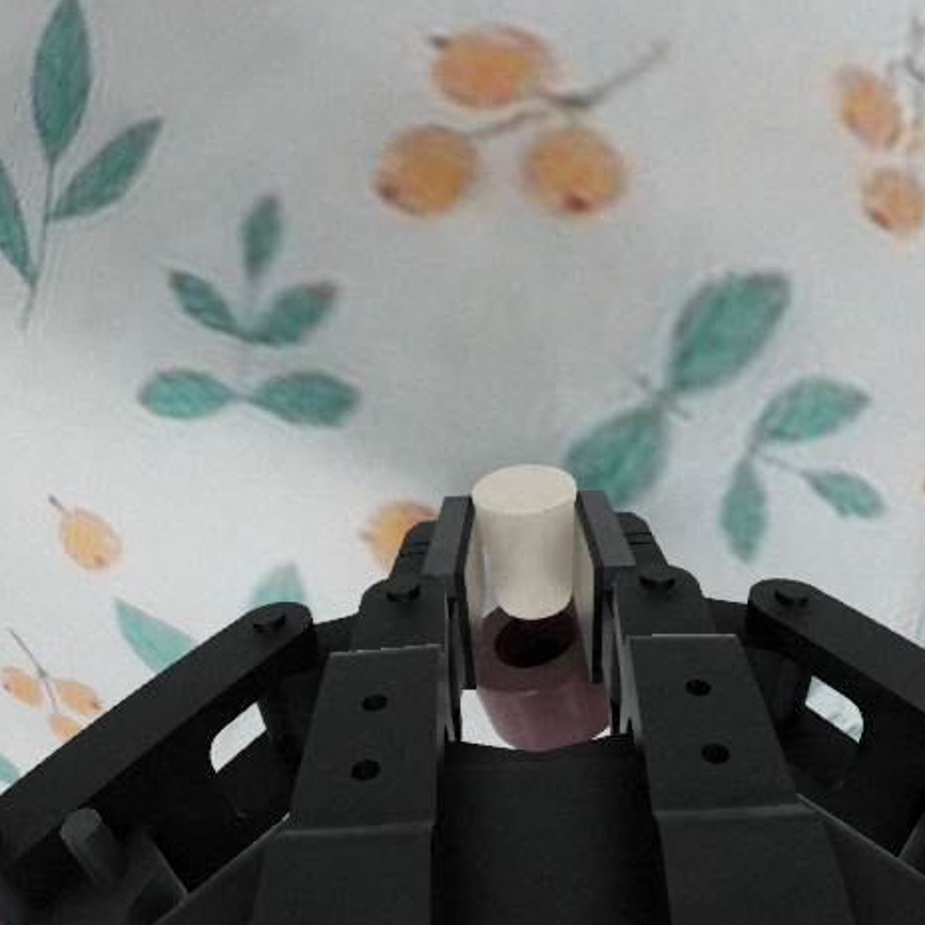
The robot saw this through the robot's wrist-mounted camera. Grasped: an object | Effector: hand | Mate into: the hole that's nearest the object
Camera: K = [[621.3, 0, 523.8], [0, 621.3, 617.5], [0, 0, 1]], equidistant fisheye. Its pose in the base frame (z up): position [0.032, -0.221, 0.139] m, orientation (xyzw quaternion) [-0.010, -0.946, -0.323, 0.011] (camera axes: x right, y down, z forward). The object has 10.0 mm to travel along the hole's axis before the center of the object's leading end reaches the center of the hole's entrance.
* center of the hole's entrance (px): (535, 636)
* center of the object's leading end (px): (534, 596)
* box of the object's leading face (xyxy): [497, 574, 571, 620]
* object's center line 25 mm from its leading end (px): (524, 494)
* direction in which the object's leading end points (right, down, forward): [0.09, 0.77, 0.64]
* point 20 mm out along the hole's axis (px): (509, 565)
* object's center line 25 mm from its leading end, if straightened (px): (499, 497)
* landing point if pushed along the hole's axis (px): (546, 631)
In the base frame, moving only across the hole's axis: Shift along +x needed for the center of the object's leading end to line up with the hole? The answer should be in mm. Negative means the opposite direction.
+2.6
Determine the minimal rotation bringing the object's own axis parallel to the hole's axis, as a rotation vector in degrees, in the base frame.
[2, 0, 11]
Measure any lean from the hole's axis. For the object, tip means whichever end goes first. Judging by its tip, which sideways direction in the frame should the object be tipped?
Right
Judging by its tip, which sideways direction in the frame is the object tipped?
Left
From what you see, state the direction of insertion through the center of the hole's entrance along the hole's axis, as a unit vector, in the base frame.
[-0.27, 0.96, 0.00]
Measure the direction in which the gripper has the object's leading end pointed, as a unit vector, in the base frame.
[-0.08, 1.00, -0.03]
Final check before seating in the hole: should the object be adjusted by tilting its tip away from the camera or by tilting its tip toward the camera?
It should be adjusted by tilting its tip 4° toward the camera.
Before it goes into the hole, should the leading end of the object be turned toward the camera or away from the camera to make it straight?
toward
